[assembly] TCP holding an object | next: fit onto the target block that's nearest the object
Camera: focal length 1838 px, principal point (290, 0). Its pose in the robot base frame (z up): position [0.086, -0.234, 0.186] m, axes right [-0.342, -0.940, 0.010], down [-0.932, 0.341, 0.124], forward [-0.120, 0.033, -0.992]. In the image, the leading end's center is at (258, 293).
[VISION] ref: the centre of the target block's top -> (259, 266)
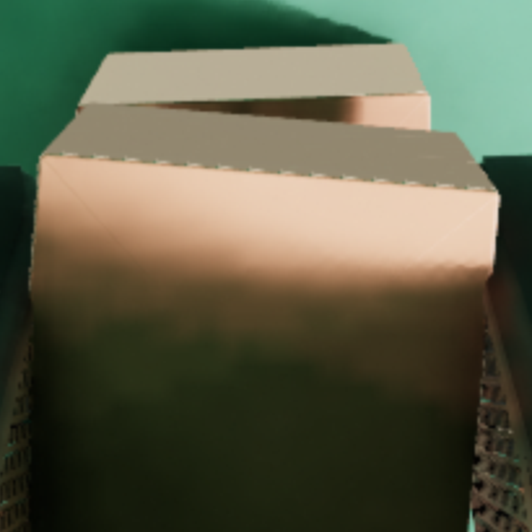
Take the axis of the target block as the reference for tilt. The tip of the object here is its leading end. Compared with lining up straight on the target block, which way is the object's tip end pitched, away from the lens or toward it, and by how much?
Away from the lens, 4°

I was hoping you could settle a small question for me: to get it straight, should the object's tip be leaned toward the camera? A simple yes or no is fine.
Yes

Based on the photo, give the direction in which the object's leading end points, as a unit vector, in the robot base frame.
[-0.06, 0.02, -1.00]

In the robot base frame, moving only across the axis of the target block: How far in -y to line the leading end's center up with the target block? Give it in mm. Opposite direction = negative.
0.1

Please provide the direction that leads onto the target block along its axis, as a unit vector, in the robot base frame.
[0.00, 0.00, -1.00]

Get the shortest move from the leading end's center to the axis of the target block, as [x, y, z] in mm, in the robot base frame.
[0.0, -0.1, 0.0]

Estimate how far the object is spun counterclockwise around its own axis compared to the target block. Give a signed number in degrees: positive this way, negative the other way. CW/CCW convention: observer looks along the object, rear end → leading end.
-7

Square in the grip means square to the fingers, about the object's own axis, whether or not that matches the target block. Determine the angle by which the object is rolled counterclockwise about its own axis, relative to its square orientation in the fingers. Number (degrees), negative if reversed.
-6

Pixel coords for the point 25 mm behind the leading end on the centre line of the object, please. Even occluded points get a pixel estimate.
(252, 373)

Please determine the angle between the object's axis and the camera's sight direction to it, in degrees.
13°

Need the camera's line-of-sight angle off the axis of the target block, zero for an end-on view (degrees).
15°

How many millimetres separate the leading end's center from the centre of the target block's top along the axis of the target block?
8.5 mm

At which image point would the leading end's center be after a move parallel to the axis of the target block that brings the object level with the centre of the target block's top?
(258, 266)
